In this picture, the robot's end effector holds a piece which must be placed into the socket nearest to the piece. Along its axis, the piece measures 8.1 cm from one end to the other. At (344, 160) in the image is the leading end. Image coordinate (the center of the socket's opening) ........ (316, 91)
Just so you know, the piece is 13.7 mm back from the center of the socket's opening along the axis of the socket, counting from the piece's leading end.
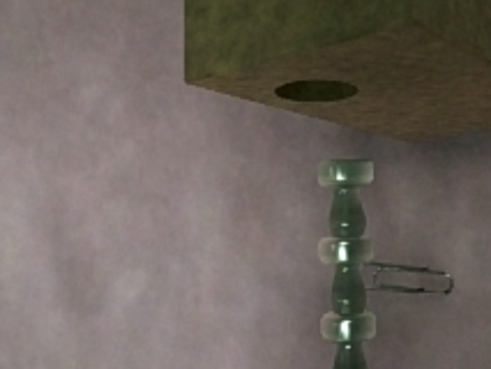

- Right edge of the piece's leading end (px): (372, 158)
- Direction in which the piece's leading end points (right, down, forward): [-0.04, -1.00, -0.04]
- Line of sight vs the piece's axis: 88.9°
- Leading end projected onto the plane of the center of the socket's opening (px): (343, 95)
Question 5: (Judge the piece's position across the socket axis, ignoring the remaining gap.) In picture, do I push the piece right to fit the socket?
No
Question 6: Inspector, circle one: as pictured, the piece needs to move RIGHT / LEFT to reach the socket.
Left
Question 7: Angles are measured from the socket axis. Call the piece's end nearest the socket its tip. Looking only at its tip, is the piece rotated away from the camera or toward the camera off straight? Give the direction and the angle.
Toward the camera, 8.3°
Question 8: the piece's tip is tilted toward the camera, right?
yes
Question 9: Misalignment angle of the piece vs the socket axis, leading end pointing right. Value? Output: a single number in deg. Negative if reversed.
-1.6
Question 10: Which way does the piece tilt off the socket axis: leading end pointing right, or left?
Left
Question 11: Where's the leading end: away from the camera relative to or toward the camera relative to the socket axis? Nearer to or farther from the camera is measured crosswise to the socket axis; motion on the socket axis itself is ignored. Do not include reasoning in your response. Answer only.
Away
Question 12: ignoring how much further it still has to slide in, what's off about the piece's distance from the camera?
it's too far
